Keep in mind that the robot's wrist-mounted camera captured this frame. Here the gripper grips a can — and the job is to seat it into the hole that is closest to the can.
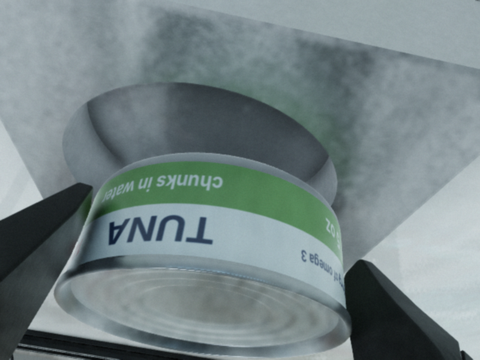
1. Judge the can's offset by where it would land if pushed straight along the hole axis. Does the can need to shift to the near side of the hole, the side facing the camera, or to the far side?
near
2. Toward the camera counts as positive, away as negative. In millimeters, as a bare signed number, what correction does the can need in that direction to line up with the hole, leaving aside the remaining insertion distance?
16.2
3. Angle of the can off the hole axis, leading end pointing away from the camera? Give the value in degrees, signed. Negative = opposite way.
1
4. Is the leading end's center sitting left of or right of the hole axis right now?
right
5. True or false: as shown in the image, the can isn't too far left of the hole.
True
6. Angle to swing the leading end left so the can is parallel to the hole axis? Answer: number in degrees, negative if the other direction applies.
-1
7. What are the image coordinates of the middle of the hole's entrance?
x=200, y=186
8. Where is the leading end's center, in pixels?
x=218, y=223
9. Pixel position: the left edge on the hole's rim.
x=65, y=162
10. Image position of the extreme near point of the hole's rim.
x=213, y=86
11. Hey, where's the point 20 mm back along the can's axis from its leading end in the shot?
x=210, y=277
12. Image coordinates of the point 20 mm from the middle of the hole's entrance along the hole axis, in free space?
x=188, y=243
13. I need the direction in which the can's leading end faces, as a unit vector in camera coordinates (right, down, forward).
[0.10, -0.80, 0.59]
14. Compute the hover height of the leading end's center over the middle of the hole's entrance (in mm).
3.6
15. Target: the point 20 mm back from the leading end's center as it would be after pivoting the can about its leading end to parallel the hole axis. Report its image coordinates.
x=209, y=278
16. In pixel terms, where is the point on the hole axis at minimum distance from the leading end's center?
x=198, y=196
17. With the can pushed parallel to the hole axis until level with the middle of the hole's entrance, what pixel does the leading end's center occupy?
x=219, y=215
